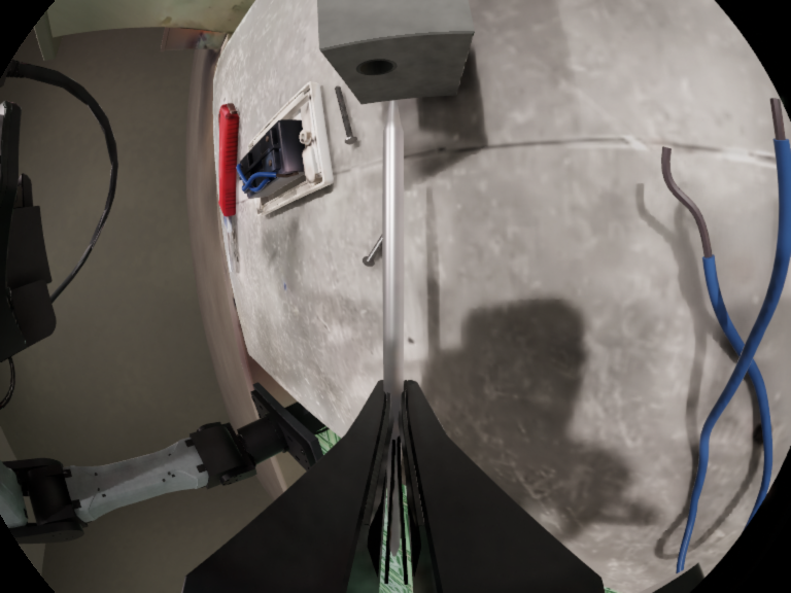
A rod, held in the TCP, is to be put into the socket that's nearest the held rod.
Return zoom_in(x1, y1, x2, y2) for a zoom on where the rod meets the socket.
zoom_in(280, 40, 450, 210)
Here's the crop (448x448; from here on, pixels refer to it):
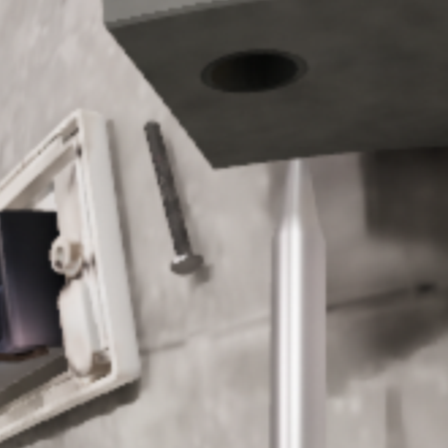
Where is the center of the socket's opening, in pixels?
(254, 72)
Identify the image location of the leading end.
(298, 164)
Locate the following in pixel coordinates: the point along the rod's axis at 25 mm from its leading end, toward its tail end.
(298, 374)
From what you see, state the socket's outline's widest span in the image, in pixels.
88 px
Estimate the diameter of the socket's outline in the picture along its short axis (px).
34 px
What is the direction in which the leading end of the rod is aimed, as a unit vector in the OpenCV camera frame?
[0.00, -0.99, -0.13]
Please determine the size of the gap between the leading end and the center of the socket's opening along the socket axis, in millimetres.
12 mm
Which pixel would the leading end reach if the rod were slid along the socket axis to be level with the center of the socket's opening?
(287, 69)
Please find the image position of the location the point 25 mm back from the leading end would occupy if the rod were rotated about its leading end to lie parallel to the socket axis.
(320, 379)
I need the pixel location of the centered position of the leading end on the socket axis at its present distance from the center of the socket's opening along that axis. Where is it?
(264, 167)
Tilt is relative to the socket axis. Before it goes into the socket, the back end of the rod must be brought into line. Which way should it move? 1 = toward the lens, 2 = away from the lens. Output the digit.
2
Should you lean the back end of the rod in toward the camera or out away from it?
away
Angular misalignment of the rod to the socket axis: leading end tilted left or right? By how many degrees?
Right, 5°
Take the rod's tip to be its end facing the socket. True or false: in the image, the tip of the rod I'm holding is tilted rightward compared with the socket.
True
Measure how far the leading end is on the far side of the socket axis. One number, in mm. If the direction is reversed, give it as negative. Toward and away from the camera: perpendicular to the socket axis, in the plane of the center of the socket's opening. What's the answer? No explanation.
0
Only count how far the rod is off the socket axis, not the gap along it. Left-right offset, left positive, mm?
-4 mm
